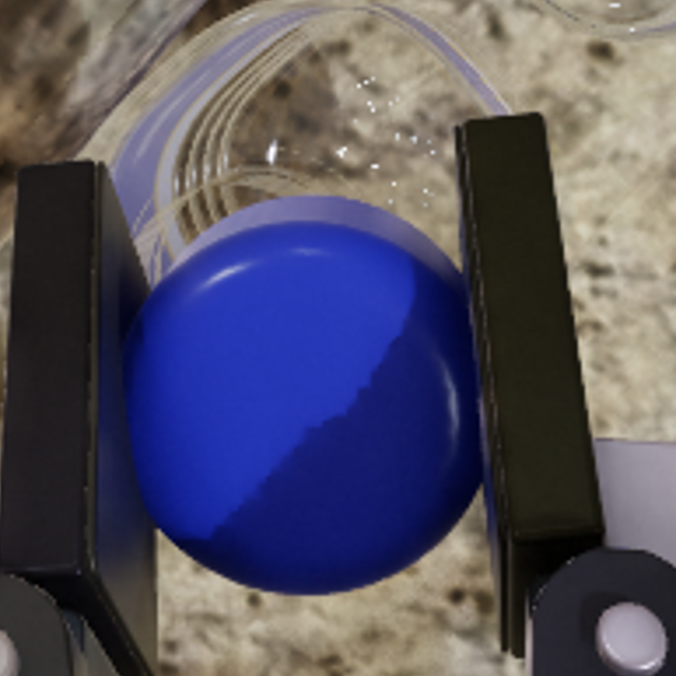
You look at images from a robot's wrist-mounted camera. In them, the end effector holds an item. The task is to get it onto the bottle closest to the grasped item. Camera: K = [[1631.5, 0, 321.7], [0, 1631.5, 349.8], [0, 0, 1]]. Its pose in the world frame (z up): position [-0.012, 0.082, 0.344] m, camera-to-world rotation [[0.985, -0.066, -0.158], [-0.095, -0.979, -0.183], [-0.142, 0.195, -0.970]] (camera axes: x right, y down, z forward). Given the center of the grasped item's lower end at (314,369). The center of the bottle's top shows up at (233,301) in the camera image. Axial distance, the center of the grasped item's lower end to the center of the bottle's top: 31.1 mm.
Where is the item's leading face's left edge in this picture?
(139,367)
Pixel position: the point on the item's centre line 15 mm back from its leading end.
(304,409)
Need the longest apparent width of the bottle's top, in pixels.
235
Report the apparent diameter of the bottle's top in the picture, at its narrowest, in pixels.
224
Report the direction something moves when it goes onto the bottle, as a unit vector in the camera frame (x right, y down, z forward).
[0.14, -0.19, 0.97]
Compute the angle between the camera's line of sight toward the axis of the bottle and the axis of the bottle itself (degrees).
15
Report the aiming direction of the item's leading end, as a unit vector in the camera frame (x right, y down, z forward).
[0.05, -0.20, 0.98]
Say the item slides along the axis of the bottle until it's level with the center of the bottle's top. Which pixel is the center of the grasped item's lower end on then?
(356,309)
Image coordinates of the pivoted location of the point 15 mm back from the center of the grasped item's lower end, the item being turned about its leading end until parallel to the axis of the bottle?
(286,407)
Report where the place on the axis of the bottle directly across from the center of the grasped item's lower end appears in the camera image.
(166,359)
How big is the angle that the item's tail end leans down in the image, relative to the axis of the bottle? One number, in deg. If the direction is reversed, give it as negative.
0
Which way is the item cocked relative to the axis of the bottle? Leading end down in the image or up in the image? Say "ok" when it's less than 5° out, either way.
ok
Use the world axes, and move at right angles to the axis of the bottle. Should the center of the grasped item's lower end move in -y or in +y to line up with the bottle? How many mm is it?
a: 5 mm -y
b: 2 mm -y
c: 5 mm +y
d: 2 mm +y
d
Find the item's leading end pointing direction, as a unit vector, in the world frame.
[-0.10, 0.01, -1.00]
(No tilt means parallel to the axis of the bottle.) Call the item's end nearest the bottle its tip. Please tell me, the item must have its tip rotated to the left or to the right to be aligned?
To the right.
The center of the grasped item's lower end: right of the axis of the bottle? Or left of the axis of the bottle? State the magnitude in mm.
13 mm right
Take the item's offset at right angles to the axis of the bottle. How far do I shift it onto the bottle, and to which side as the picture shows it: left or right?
13 mm to the left
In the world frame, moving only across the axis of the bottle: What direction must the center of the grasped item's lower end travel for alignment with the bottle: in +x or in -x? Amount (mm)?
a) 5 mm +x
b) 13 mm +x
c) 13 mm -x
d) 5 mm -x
c
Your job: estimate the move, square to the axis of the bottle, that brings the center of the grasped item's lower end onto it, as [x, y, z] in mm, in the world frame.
[-13.4, 1.8, 0.0]
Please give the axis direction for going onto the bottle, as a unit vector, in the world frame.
[0.00, 0.00, -1.00]
